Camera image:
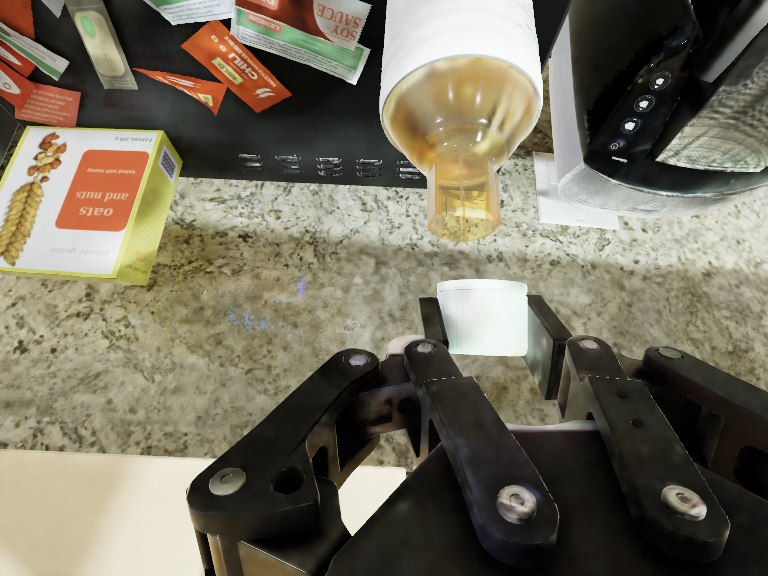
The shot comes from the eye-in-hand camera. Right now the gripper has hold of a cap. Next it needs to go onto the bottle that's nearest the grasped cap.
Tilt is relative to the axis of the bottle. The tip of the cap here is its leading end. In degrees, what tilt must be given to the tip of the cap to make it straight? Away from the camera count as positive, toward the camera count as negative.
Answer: +15.6°
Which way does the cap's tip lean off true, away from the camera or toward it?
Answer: Toward
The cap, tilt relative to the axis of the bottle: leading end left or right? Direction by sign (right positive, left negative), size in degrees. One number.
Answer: 3.3
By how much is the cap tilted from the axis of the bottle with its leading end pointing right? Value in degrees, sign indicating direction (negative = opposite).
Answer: 3.3
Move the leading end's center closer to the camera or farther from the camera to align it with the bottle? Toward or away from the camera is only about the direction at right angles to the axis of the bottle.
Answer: closer
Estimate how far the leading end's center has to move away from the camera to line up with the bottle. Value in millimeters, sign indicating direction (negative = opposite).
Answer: -8
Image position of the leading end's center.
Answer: (481, 284)
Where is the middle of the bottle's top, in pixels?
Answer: (463, 225)
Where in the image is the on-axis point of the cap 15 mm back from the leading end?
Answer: (480, 326)
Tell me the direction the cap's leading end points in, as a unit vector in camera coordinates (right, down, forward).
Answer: [0.04, -0.99, 0.12]
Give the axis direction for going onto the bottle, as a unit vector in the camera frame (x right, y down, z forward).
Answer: [0.04, -0.92, 0.39]
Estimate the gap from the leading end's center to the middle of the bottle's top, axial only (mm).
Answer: 21
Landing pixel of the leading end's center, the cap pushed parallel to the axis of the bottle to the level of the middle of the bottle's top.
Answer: (478, 234)
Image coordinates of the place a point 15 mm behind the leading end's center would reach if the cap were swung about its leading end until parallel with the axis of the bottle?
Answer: (482, 324)
